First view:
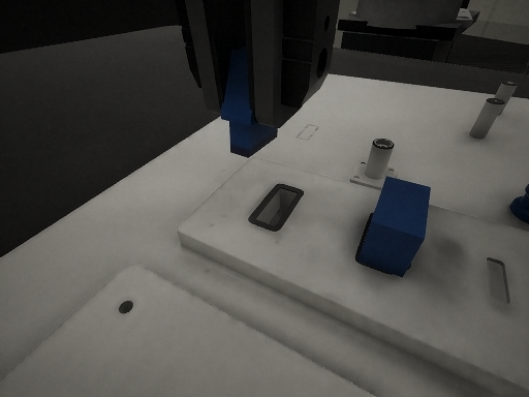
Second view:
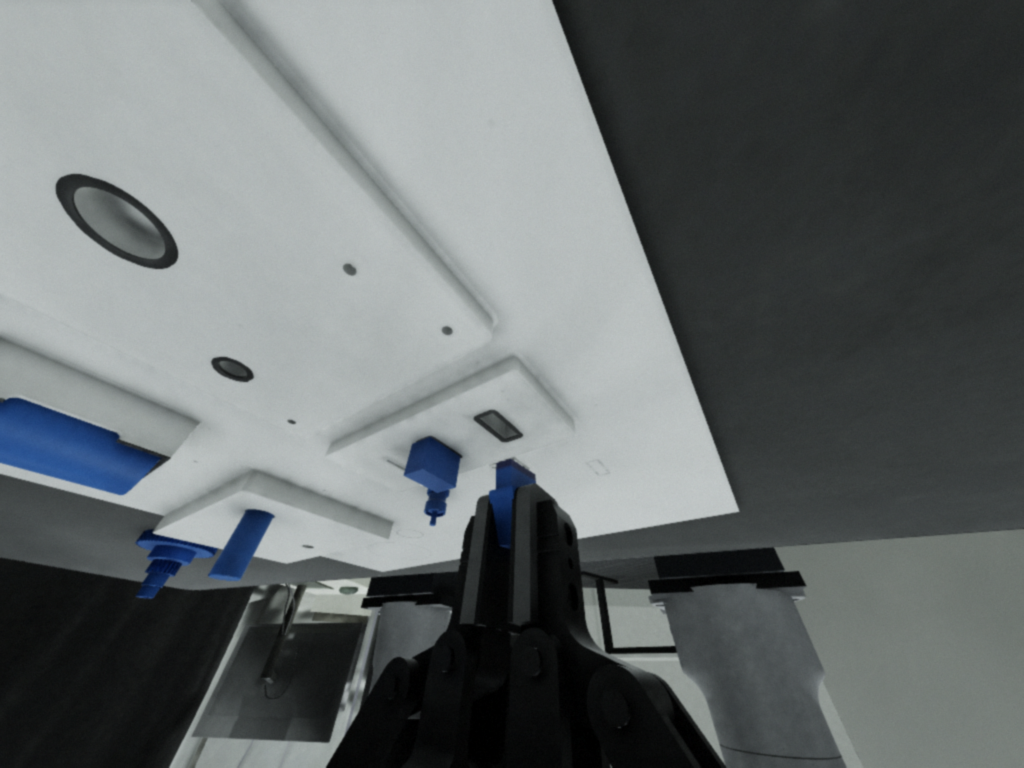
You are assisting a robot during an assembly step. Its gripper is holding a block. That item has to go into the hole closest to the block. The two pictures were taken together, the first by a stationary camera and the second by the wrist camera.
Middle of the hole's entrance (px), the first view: (277, 205)
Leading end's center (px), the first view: (255, 144)
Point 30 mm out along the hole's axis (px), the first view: (278, 125)
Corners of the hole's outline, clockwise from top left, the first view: (280, 186), (298, 192), (274, 226), (254, 219)
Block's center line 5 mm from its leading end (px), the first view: (255, 128)
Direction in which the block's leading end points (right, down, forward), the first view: [-0.04, 0.80, 0.60]
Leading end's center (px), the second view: (516, 468)
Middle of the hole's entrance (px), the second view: (499, 427)
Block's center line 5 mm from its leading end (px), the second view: (516, 482)
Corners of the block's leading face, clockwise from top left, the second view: (496, 462), (510, 458), (535, 474), (521, 478)
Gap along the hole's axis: 21.4 mm
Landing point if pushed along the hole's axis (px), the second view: (517, 422)
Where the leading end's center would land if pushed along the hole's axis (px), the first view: (257, 196)
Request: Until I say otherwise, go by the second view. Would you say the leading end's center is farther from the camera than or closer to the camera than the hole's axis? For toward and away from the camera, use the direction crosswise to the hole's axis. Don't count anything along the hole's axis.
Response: Closer
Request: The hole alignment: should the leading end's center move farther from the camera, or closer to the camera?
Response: Farther
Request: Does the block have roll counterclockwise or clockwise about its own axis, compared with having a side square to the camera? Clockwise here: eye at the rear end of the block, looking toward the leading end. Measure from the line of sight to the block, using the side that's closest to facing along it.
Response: Counterclockwise
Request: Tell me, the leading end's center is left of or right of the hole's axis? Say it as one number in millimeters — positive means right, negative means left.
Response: 7.6
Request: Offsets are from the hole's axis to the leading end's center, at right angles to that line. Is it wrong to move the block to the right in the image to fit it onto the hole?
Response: Yes
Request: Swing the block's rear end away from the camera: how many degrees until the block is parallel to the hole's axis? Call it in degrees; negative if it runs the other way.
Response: -5
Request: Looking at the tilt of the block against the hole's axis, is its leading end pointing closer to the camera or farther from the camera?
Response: Closer
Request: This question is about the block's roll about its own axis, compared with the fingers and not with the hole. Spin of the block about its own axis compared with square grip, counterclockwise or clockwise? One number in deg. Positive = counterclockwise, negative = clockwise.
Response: 0
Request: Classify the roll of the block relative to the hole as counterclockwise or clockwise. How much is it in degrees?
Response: Clockwise, 1°
